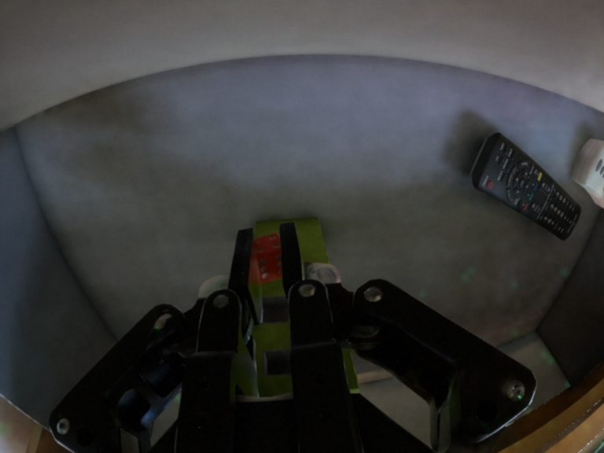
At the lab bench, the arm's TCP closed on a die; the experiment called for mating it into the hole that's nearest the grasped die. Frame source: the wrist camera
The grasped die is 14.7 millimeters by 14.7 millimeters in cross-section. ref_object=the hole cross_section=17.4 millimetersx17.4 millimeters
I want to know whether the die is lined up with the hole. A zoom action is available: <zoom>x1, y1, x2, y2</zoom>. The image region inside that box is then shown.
<zoom>200, 190, 350, 340</zoom>
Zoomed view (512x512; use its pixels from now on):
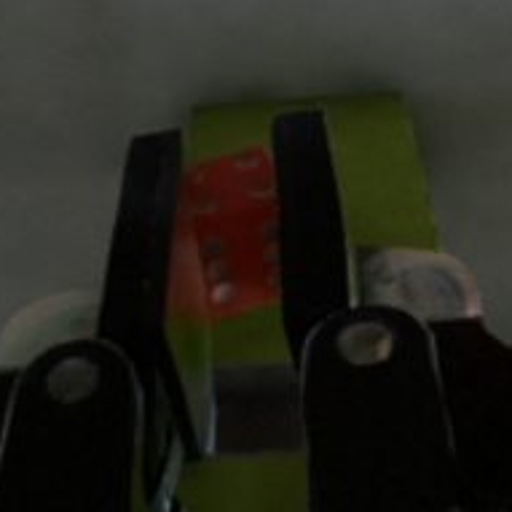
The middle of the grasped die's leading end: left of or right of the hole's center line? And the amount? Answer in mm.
0.4 mm left
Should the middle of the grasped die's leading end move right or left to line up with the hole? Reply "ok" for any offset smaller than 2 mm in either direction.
ok
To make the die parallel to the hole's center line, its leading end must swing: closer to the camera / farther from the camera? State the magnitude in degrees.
3° farther
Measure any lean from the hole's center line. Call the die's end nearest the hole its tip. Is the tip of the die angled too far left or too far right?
Too far right
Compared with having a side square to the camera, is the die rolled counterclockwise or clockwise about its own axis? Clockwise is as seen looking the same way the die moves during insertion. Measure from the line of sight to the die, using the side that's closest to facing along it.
counterclockwise
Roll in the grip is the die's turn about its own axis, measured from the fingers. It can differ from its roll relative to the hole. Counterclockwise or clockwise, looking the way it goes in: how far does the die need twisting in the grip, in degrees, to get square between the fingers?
clockwise, 15 degrees
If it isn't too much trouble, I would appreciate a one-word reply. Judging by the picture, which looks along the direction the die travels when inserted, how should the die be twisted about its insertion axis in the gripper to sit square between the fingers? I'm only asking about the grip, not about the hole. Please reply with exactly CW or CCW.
CW
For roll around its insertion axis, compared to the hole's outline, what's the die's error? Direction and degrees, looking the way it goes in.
Counterclockwise 16°
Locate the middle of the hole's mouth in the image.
(263, 406)
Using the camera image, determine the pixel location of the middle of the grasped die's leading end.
(242, 275)
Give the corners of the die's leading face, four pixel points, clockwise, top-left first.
(178, 259), (278, 230), (311, 291), (201, 324)
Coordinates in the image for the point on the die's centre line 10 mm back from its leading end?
(229, 214)
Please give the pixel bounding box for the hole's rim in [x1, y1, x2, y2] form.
[204, 361, 323, 454]
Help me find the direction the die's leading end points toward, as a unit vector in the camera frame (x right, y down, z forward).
[0.10, 0.86, 0.50]
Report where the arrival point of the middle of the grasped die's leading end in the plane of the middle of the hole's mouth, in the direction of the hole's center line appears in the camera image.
(260, 408)
